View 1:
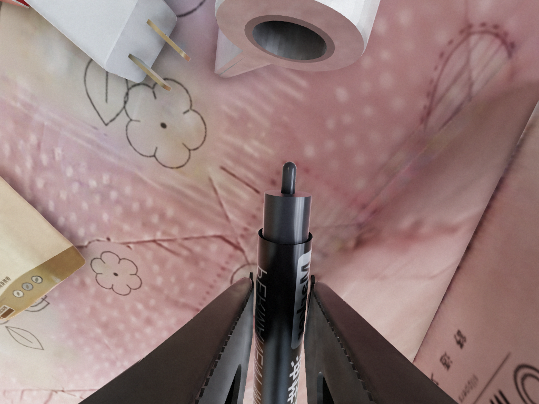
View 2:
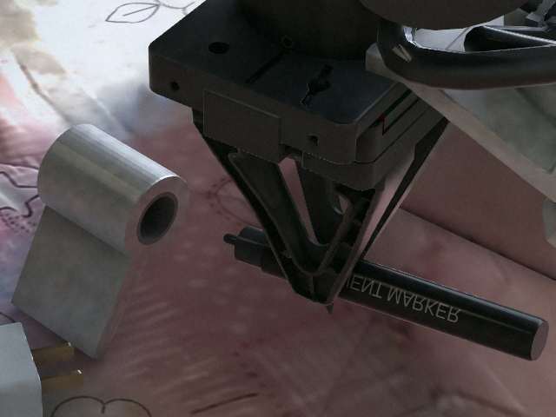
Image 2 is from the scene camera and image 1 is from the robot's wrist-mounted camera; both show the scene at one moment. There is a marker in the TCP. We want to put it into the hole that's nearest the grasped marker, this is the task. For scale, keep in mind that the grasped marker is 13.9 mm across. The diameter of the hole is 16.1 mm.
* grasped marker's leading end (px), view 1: [289, 161]
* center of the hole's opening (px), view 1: [289, 43]
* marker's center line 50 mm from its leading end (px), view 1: [278, 337]
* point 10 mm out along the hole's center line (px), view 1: [279, 95]
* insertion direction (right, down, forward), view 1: [0.20, -0.93, -0.31]
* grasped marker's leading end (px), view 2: [223, 237]
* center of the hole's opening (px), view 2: [157, 218]
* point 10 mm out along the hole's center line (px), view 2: [179, 232]
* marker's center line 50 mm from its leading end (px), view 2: [360, 281]
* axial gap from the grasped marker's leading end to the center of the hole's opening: 23.8 mm
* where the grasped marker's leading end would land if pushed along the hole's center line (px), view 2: [169, 204]
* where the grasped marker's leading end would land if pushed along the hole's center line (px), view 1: [317, 43]

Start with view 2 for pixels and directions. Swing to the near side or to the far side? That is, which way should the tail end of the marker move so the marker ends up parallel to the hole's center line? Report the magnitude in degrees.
near side, 1 degree

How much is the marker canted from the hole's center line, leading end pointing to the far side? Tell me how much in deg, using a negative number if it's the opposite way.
-1

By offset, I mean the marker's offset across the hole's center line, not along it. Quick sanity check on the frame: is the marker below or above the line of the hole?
Above

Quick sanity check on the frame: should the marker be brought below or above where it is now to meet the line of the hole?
Below

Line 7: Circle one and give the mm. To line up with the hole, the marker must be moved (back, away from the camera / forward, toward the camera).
Forward, toward the camera, 1.8 mm

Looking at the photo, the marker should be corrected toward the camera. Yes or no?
Yes

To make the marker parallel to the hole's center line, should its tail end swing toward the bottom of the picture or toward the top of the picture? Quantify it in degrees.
down, 11 degrees

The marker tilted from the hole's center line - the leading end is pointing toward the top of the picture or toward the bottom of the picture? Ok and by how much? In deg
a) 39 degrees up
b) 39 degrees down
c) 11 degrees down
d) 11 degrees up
c

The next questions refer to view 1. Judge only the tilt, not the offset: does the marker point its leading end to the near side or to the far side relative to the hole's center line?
far side

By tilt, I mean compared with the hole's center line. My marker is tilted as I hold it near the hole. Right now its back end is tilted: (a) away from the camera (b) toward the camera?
b
